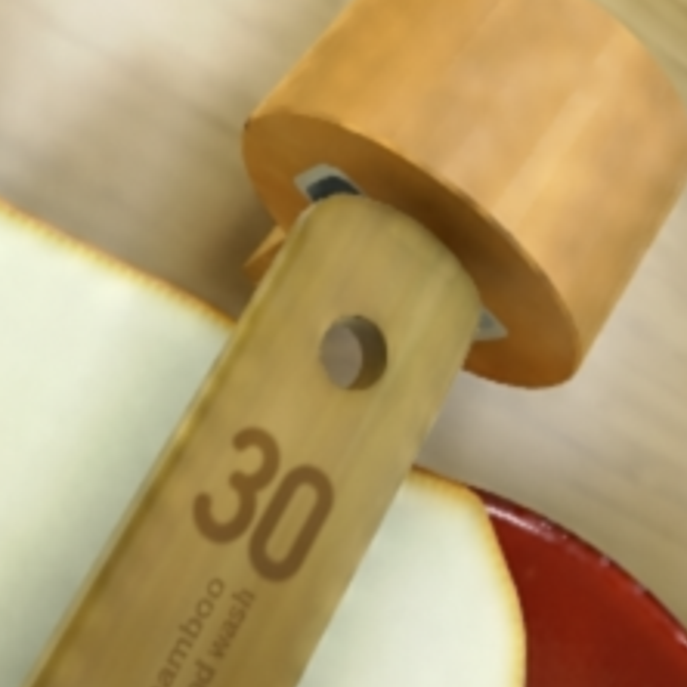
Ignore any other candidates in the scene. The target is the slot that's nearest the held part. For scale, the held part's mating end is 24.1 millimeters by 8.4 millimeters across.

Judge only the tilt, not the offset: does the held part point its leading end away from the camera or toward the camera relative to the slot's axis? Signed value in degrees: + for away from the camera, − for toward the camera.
-3

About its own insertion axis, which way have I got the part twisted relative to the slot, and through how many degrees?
Counterclockwise, through 4 degrees.

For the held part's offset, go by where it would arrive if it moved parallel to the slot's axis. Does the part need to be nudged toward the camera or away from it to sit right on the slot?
Away from it

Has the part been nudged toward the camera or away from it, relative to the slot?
Toward it

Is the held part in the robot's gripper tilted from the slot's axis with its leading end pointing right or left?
left

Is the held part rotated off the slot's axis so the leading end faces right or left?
left

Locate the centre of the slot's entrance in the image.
x=397, y=255

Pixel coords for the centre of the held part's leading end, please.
x=412, y=227

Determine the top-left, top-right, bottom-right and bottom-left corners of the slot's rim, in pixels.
x=301, y=188, x=337, y=171, x=500, y=326, x=452, y=332

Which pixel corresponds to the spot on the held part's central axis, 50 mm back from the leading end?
x=170, y=646

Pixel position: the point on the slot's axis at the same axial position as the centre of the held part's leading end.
x=388, y=268
